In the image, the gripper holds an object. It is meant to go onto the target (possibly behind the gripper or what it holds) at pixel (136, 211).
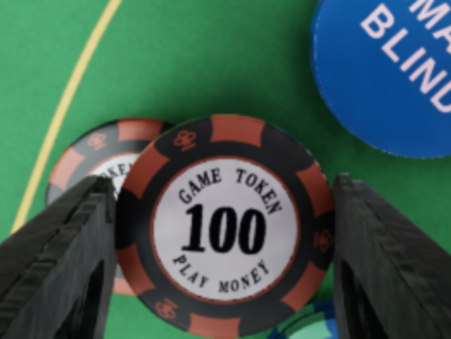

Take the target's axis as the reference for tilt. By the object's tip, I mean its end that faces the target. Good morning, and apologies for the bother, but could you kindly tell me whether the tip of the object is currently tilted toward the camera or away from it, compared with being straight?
Away

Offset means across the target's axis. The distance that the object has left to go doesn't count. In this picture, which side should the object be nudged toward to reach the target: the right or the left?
It should be nudged toward the left.

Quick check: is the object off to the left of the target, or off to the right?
It's off to the right.

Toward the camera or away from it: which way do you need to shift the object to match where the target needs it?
Away

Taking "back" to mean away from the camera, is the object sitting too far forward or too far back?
too far forward
